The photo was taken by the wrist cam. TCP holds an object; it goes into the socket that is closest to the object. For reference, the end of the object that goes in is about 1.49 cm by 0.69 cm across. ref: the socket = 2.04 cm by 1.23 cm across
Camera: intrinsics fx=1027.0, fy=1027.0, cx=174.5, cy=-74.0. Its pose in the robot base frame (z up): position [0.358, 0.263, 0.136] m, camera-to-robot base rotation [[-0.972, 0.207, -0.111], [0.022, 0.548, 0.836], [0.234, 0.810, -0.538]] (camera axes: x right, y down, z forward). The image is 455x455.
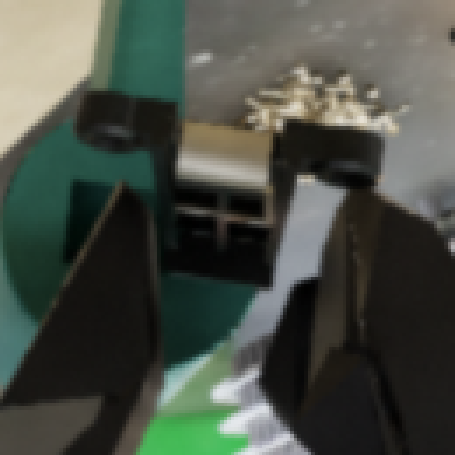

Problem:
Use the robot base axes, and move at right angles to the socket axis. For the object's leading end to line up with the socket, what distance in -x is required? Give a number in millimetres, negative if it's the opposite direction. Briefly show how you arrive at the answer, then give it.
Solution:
Move right ≈ -10.3 mm, along [-0.94, 0.24, 0.24]
Move down in the image ≈ -6.1 mm, along [0.23, -0.06, 0.97]
x: -10.3 × -0.94 + -6.1 × 0.23 = 8.3 mm
Answer: -8.3
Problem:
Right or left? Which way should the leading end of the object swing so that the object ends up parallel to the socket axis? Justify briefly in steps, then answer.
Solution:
Leading end at [220, 257]
30 mm back along its center line: [223, 199]
If it were straight, that would be at [287, 170]
The difference has a component of 63.0 px left
At about 8.51 px/mm, that's 63.0 / 8.51 = 7.4 mm
Its tail end leans asin(7.4 / 30) = 14° that way, so its leading end points right
Answer: left
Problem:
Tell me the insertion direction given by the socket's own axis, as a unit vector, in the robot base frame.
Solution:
[0.25, 0.97, 0.00]
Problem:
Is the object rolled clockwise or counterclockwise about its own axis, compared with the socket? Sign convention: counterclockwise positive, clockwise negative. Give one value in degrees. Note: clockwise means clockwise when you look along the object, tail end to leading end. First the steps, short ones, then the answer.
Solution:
Across its leading end, its midline runs from [167, 248] to [274, 265]
Matched to the socket, that would run from [166, 253] to [275, 260]
So it's rolled about 6° clockwise
Answer: -6
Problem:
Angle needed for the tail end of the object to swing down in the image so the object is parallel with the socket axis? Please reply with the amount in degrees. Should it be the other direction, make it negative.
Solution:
-7
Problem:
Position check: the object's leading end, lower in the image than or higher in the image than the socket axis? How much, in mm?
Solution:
6.1 mm lower
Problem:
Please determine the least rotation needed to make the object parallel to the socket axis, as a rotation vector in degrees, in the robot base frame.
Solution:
[3, -1, -16]
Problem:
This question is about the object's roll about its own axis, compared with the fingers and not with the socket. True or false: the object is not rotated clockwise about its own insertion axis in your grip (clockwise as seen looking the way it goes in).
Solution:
False
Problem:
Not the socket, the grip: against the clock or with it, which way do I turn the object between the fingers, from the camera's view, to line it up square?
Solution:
against
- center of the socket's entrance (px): [136, 228]
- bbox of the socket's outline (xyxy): [62, 179, 206, 279]
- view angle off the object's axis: 12 degrees
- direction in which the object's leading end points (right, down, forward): [0.03, 0.50, 0.87]
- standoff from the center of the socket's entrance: 8.2 mm
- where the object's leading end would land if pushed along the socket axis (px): [206, 275]
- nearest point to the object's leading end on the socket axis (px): [148, 208]
